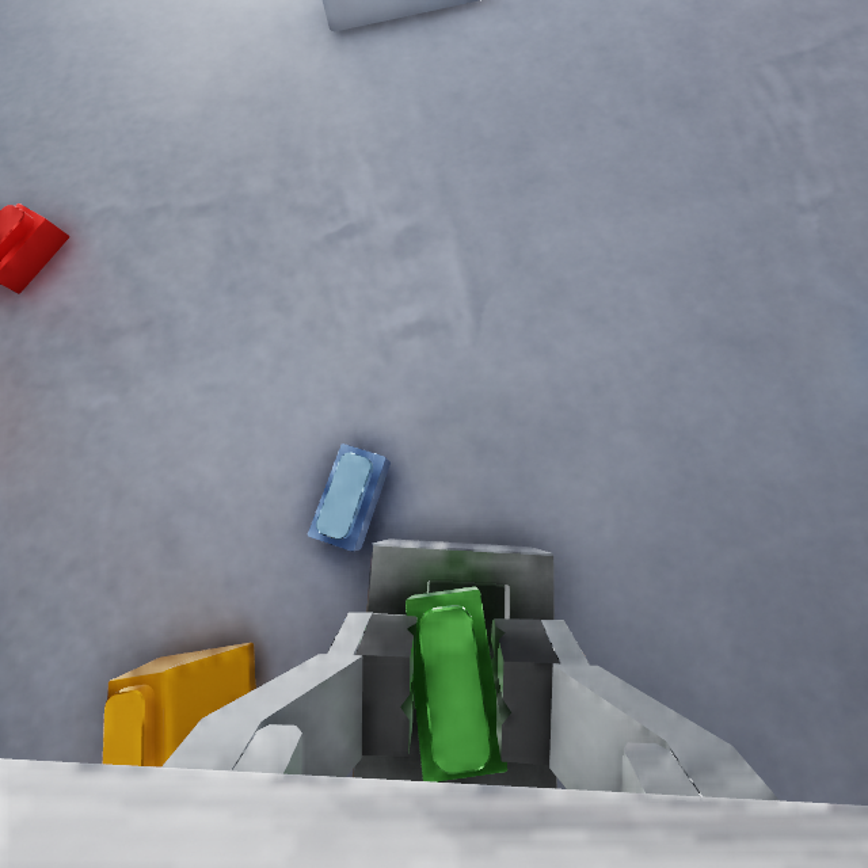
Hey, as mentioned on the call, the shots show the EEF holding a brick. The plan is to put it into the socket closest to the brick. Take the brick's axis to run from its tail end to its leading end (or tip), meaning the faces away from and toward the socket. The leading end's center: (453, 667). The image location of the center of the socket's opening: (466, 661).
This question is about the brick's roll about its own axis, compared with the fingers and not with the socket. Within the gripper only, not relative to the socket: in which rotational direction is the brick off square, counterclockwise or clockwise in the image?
Counterclockwise
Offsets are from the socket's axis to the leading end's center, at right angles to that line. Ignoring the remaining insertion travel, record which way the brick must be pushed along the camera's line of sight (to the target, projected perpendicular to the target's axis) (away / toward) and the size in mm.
Away, 1.6 mm
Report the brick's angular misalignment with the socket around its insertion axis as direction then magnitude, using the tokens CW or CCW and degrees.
CCW 11
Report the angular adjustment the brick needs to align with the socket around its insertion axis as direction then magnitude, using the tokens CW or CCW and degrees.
CW 11
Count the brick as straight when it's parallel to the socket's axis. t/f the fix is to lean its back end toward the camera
false
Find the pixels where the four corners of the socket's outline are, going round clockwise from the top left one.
(427, 579), (509, 584), (508, 751), (419, 743)
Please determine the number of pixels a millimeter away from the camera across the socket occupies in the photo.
4.6
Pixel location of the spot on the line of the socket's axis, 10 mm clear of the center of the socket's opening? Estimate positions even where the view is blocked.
(467, 677)
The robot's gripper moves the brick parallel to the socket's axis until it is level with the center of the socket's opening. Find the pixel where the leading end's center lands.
(452, 654)
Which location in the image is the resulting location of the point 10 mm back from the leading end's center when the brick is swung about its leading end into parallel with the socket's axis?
(453, 685)
